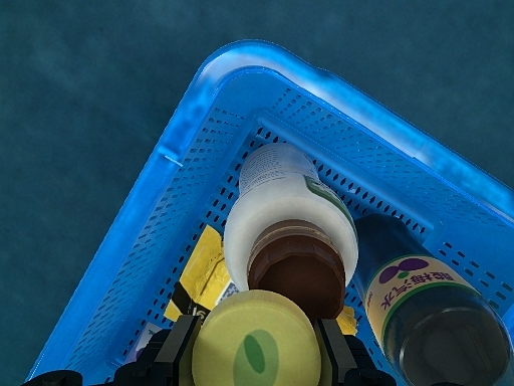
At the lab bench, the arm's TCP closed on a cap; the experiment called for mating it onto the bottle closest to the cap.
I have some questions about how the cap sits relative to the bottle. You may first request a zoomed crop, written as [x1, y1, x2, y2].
[100, 66, 420, 386]
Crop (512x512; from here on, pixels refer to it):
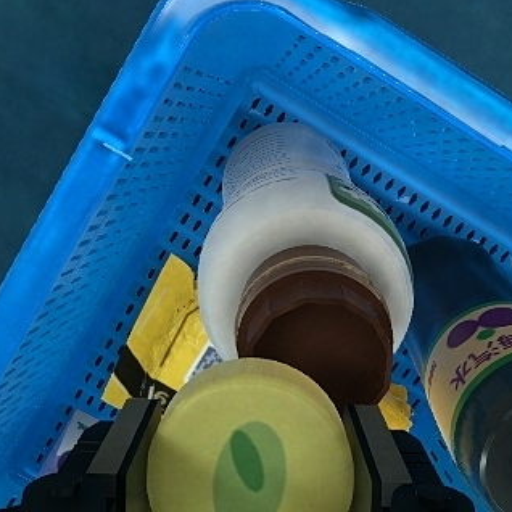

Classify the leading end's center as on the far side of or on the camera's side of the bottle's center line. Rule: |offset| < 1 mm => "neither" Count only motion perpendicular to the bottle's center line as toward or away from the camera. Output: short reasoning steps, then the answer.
Leading end at (251, 449), bottle at (319, 366)
Gap along the axis ≈ 16.0 mm
Pushed straight on, it lands at (252, 411)
Its miss has a component of 40.1 px away from the camera
Scale that way ≈ 4.0 px/mm
Offset = 40.1 / 4.0 = 10.0 mm
Answer: Far side

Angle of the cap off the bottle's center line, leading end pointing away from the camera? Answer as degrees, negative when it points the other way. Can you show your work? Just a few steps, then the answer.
If it were straight, the cap would be seen about 32° from end-on
It's seen about 21° from end-on
Its rear end leans 32 - 21 = 11° towards the camera, so its leading end points away from the camera
Answer: +11

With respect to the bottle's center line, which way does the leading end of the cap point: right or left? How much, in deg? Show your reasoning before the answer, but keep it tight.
Leading end at (251, 449)
10 mm back along its center line: (250, 469)
If it were straight, that would be at (251, 478)
The difference has a component of 0.1 px left
At about 5.11 px/mm, that's 0.1 / 5.11 = 0.0 mm
Its rear end leans asin(0.0 / 10) = 0° that way
Answer: 0 degrees
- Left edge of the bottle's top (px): (244, 371)
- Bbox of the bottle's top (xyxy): [245, 297, 392, 433]
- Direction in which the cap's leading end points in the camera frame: [0.03, -0.03, 1.00]
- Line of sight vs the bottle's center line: 26 degrees
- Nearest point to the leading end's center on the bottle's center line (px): (326, 401)
